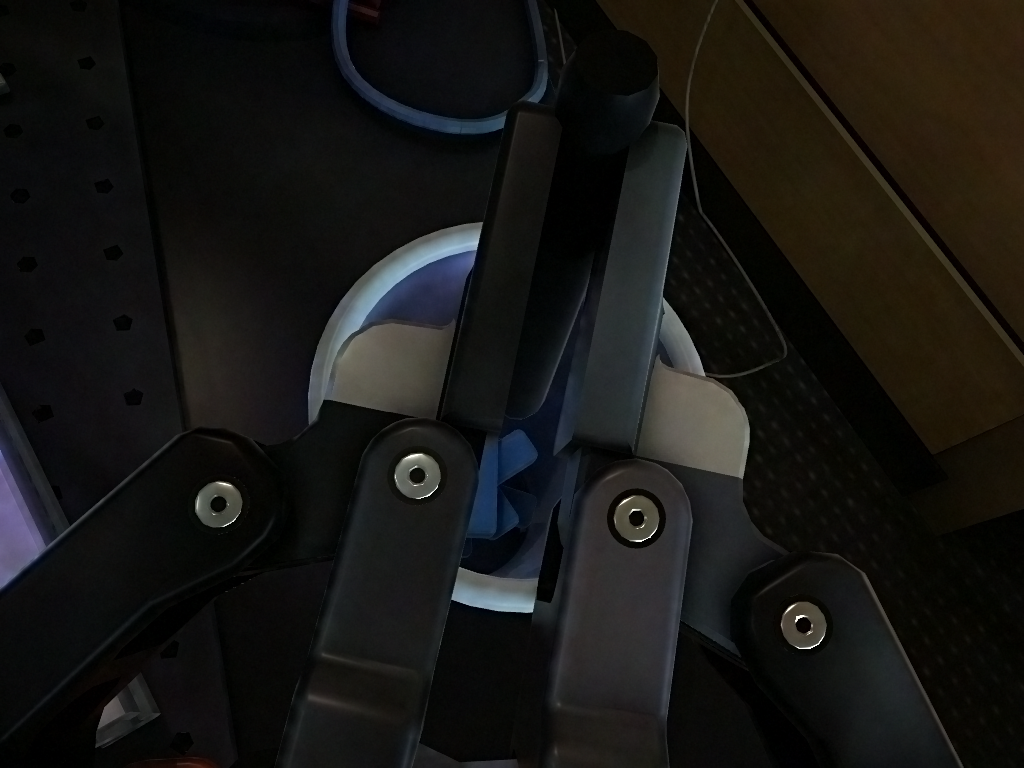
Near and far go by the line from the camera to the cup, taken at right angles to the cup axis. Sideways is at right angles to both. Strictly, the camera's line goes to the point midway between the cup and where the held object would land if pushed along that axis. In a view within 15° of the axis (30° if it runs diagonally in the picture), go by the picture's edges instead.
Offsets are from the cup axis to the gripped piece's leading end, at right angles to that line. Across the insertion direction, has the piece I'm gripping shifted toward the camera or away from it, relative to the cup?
It has shifted toward the camera.

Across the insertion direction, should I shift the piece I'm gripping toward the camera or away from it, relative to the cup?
I should shift it away from the camera.

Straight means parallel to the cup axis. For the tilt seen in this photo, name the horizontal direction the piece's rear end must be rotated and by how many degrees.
Right, 5°

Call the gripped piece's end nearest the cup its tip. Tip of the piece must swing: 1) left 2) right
1

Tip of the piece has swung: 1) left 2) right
2
